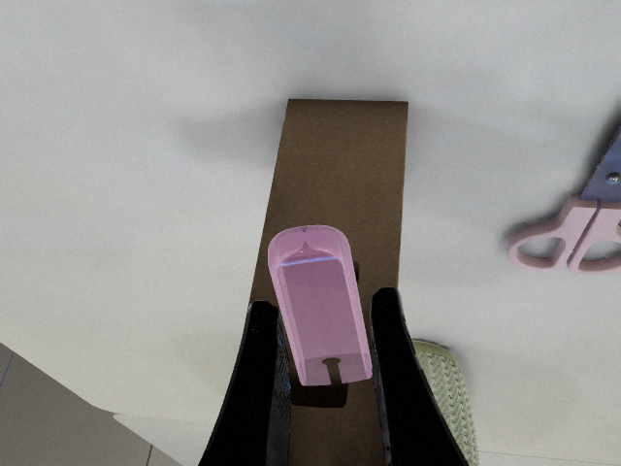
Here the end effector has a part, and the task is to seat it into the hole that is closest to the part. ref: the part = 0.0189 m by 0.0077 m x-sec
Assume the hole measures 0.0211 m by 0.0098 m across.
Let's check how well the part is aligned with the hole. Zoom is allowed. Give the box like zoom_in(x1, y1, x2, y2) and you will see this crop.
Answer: zoom_in(220, 196, 490, 466)
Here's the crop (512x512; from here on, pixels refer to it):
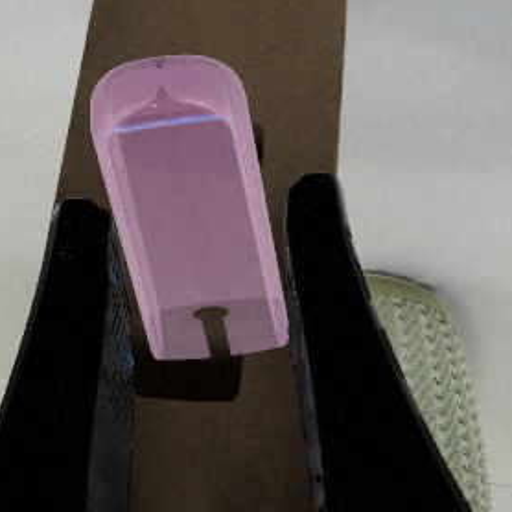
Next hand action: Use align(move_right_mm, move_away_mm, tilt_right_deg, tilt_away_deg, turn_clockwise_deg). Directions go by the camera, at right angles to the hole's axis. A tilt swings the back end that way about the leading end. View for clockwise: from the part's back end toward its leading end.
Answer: align(-8.1, -1.8, 1, 1, 12)
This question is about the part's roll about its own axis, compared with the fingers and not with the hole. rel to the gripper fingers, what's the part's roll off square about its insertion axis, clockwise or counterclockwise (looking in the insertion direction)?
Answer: counterclockwise
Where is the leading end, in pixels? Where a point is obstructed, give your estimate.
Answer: [218, 328]
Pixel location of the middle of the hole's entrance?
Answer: [165, 363]
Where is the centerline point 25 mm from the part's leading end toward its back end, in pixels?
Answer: [203, 262]
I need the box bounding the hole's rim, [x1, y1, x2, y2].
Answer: [87, 326, 242, 402]
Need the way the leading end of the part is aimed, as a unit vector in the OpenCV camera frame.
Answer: [0.10, 0.50, 0.86]
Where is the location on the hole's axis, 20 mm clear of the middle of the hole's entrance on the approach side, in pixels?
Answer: [148, 312]
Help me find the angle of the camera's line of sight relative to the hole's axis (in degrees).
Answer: 19
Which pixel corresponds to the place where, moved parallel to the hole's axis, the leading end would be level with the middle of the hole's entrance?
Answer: [219, 335]
